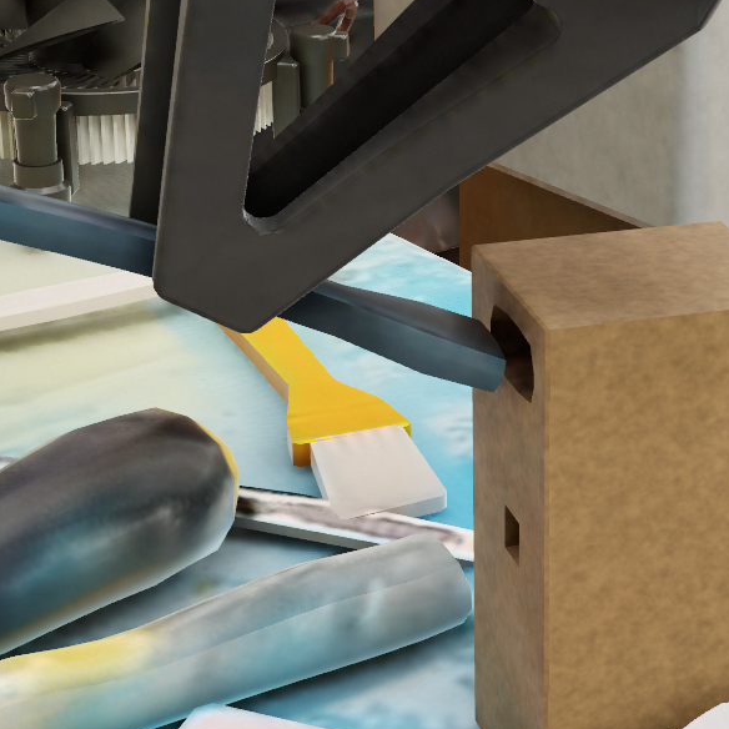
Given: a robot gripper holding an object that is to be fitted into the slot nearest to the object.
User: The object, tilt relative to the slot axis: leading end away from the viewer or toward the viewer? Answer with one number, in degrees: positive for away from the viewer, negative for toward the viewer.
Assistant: 4
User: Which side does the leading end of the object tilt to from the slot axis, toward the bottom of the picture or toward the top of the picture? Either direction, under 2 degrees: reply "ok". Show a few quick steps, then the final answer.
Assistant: Leading end at (488, 356)
50 mm back along its center line: (136, 259)
If it were straight, that would be at (122, 398)
The difference has a component of 135.6 px toward the top of the picture
At about 7.63 px/mm, that's 135.6 / 7.63 = 17.8 mm
Its back end leans asin(17.8 / 50) = 21° that way, so its leading end points toward the bottom of the picture
=> Down
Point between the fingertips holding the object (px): (186, 292)
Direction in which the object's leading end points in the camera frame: [0.88, 0.25, 0.40]
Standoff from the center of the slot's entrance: 3.5 mm
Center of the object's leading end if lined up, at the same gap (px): (487, 354)
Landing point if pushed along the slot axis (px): (512, 353)
